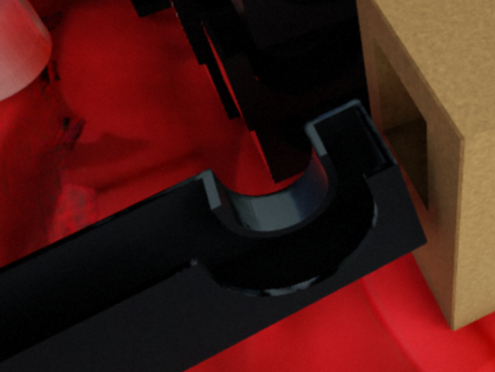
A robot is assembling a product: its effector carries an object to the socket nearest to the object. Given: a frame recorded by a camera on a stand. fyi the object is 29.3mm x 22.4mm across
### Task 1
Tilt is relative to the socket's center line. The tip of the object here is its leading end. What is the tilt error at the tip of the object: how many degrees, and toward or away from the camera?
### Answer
6° toward the camera
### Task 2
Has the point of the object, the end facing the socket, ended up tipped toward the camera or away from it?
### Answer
Toward the camera
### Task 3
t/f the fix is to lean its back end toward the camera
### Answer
true
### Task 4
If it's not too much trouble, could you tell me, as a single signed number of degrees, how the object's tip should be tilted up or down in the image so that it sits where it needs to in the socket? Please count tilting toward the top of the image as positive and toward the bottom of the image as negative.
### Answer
-5°
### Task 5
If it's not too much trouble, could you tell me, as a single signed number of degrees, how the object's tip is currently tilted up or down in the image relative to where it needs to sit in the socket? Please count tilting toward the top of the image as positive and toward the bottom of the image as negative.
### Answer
+5°
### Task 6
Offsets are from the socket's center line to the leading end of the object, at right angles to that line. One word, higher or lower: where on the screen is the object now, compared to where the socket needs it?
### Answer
lower
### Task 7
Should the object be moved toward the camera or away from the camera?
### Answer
away from the camera
